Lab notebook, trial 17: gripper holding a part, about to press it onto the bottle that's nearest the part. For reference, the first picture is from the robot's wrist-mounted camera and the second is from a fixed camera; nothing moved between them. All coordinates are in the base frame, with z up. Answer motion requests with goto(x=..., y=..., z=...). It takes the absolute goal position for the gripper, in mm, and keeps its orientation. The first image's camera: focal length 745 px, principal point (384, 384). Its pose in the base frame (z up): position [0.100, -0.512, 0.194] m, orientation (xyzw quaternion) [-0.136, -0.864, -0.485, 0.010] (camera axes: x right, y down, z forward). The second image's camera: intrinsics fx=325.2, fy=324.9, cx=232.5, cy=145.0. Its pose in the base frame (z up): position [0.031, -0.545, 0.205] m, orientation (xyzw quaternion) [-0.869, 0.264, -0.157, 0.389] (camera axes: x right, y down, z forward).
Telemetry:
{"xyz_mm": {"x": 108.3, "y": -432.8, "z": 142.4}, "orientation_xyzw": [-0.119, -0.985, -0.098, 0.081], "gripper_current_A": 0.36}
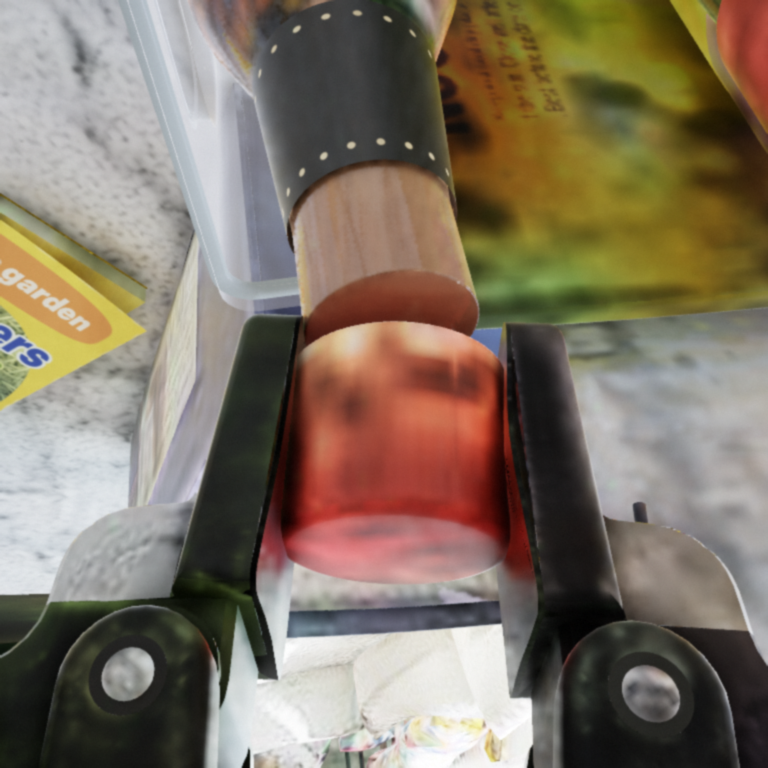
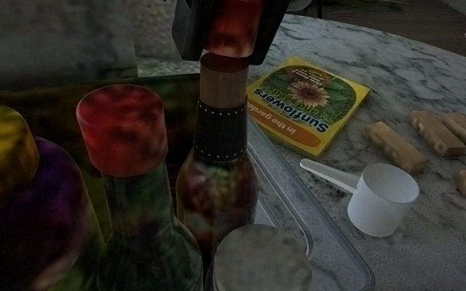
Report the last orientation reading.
[-0.119, -0.985, -0.098, 0.081]

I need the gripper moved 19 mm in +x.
goto(x=127.3, y=-432.8, z=142.4)

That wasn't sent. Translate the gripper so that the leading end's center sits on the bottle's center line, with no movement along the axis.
goto(x=107.3, y=-435.9, z=142.4)
